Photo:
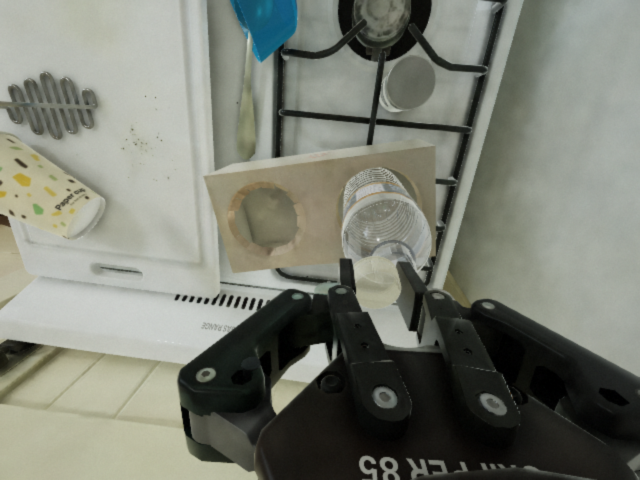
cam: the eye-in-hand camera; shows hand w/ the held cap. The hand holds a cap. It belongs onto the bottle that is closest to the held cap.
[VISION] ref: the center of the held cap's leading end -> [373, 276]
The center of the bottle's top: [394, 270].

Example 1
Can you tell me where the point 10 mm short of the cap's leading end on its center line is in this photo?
[375, 287]
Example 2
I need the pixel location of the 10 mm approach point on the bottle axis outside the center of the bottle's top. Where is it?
[396, 278]
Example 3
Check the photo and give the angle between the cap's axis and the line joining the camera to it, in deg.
37 degrees
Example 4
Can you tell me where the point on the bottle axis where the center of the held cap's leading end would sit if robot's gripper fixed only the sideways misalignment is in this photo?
[395, 273]
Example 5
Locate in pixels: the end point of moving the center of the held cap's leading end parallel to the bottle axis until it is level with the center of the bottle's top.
[372, 273]
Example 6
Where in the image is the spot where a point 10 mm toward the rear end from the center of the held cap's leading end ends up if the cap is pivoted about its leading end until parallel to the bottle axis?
[374, 285]
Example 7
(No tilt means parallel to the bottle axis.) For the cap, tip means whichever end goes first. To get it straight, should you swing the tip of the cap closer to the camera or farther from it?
farther
